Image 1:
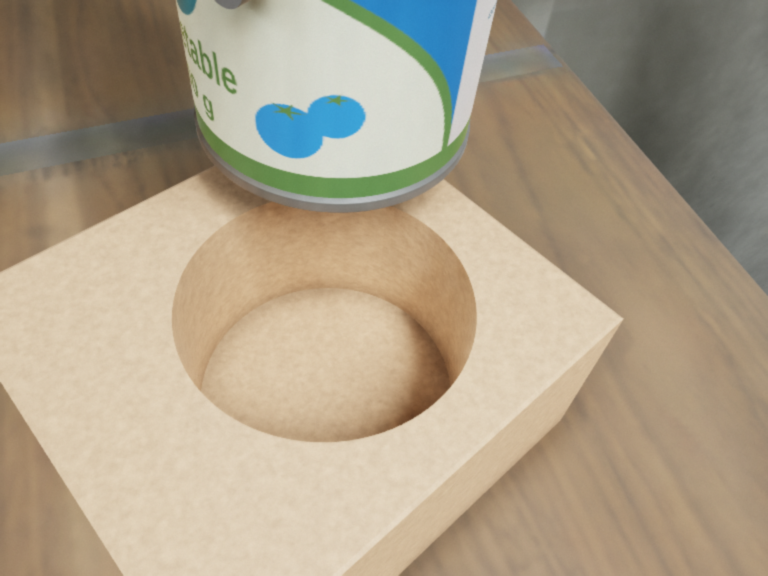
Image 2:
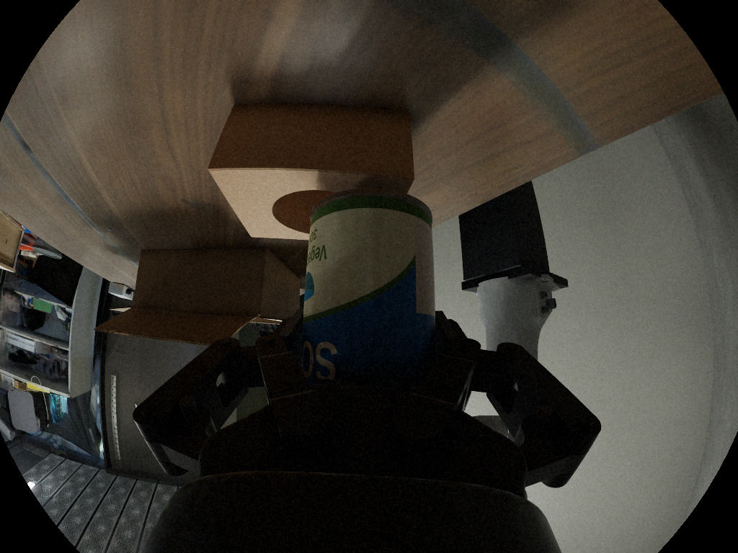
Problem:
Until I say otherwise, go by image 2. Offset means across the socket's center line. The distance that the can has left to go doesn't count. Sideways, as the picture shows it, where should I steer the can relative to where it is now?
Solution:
Further left
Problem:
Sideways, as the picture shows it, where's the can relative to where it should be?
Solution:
Too far right
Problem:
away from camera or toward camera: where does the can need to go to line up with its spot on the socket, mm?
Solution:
away from camera, 32.8 mm
